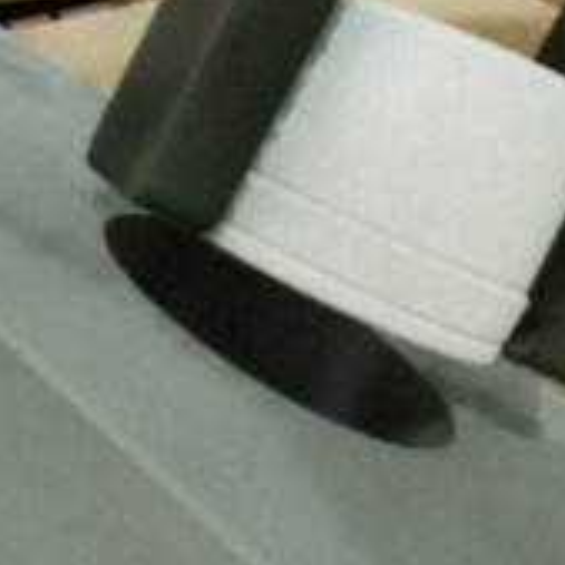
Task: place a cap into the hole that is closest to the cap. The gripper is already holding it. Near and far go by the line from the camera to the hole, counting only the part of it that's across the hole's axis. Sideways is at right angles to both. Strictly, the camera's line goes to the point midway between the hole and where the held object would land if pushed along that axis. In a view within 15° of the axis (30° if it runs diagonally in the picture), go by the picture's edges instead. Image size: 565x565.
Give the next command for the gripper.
Swing the cap's tail end 5° right and 7° to the near side, pivoting on its leading end. Then slide it straight in.
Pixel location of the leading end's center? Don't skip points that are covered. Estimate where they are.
(309, 272)
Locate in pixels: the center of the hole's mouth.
(272, 316)
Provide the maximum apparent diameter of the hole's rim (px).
409 px
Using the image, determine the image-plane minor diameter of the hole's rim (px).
108 px
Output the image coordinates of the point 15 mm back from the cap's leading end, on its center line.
(390, 129)
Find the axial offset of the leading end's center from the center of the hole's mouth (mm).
5.5 mm
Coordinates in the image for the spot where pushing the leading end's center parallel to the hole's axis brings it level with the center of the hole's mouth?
(277, 319)
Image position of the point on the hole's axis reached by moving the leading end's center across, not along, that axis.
(304, 270)
